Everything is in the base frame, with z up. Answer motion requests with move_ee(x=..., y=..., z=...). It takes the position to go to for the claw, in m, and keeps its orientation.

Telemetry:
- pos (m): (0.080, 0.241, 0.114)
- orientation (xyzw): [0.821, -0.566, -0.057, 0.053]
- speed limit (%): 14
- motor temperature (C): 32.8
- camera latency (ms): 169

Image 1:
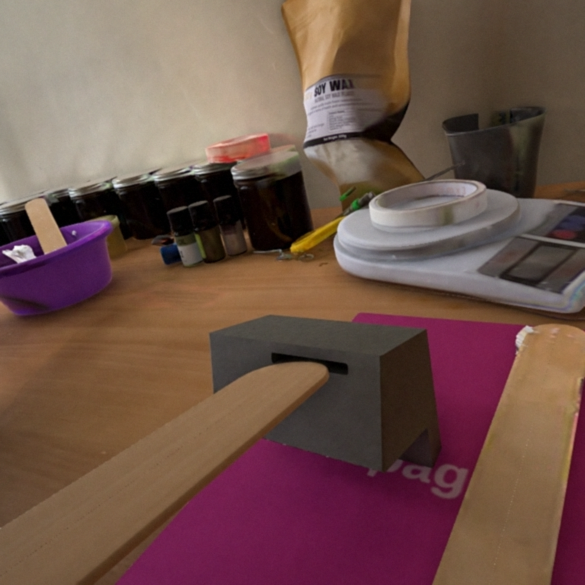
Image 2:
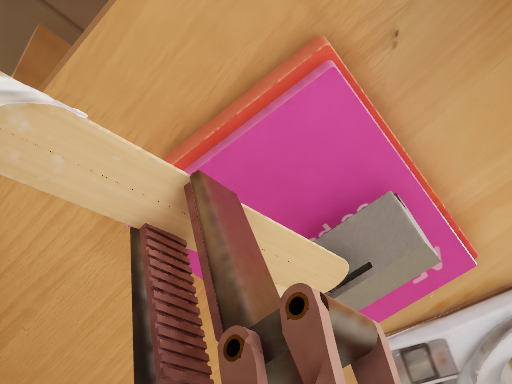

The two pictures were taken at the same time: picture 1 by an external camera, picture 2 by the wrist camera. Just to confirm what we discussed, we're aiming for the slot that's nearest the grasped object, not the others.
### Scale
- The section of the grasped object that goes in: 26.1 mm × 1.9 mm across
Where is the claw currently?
(0.080, 0.241, 0.114)

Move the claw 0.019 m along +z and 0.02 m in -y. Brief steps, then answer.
Now at (0.080, 0.241, 0.114)
Move by (0.000, -0.020, 0.019)
x: 0.080 + 0.000 = 0.080
y: 0.241 - 0.020 = 0.221
z: 0.114 + 0.019 = 0.133
Final answer: move_ee(x=0.080, y=0.221, z=0.133)
